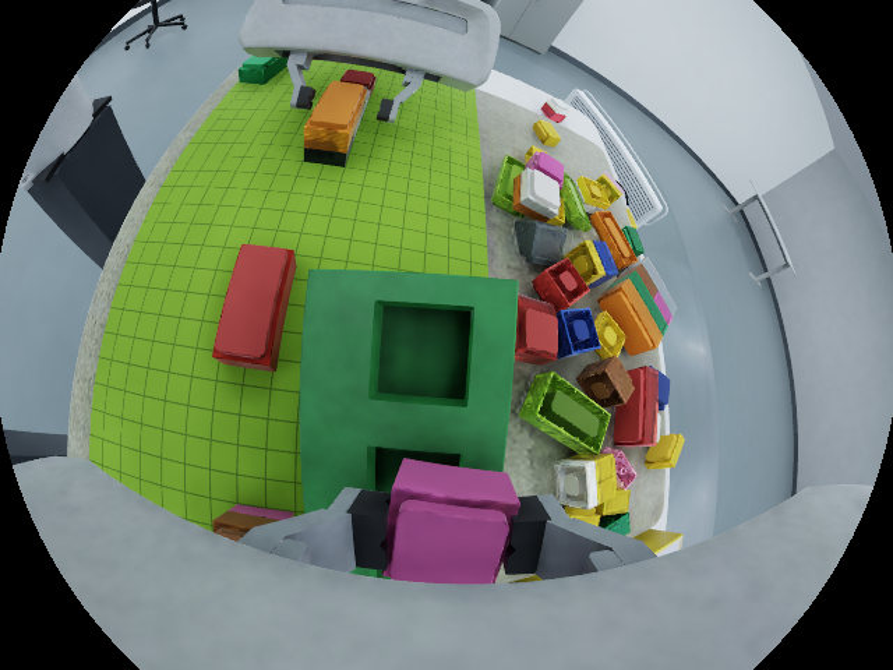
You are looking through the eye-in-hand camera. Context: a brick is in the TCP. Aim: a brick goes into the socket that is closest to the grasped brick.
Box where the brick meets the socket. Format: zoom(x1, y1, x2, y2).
zoom(340, 350, 610, 620)
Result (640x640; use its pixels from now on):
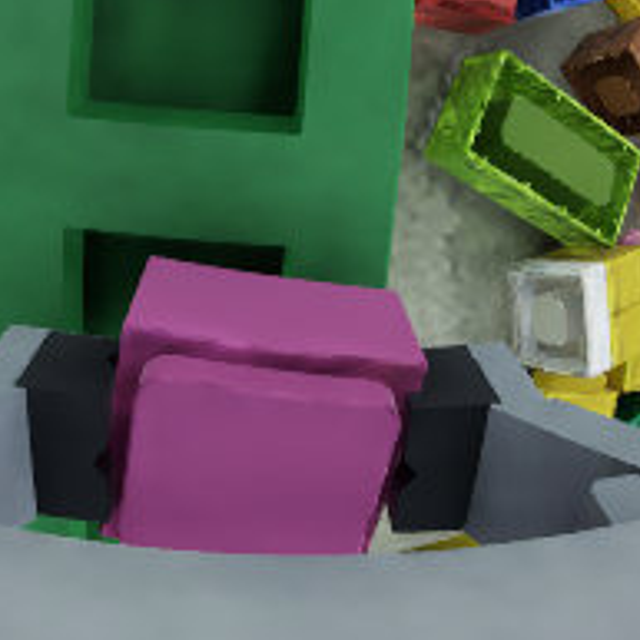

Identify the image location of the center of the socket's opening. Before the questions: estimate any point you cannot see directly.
(171, 339)

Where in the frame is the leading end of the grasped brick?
(254, 379)

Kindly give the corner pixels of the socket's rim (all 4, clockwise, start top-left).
(63, 226), (292, 246), (274, 435), (64, 414)

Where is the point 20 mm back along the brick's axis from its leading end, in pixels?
(252, 471)

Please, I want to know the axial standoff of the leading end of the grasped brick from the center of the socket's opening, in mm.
11 mm

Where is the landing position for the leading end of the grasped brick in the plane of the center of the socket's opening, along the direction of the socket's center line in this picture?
(254, 342)

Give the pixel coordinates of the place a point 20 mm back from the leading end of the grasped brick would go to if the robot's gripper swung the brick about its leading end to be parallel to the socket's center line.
(255, 467)

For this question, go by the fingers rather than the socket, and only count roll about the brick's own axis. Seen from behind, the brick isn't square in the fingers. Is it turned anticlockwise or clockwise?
clockwise

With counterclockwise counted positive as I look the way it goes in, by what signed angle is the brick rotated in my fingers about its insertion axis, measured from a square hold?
-7°

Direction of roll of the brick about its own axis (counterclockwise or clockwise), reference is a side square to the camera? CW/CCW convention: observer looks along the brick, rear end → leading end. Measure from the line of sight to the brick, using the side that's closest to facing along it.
Clockwise

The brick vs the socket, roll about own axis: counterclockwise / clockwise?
Clockwise

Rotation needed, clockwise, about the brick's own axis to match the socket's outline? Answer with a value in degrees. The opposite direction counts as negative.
-5
